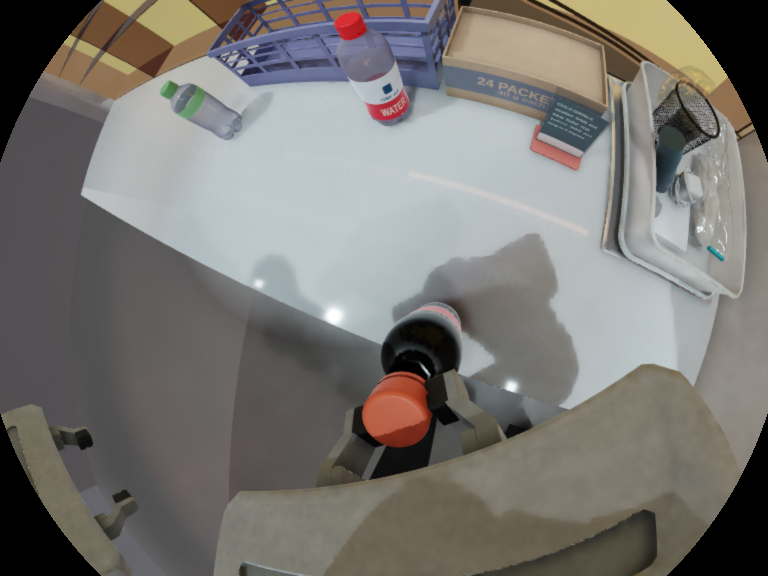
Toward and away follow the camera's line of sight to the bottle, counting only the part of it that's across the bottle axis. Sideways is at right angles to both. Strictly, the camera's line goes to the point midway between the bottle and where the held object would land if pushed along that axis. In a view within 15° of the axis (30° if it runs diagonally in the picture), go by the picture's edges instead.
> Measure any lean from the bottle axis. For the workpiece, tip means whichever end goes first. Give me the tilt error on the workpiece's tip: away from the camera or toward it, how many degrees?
Toward the camera, 3°
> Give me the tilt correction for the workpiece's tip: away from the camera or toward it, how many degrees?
Away from the camera, 3°
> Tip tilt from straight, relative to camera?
3° toward the camera.
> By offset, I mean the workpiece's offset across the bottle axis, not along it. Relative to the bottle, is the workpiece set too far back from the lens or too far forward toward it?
Too far back from the lens, 2.6 mm.
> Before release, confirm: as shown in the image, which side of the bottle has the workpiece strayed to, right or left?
Right
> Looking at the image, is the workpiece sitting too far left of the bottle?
No
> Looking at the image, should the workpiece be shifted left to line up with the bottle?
Yes
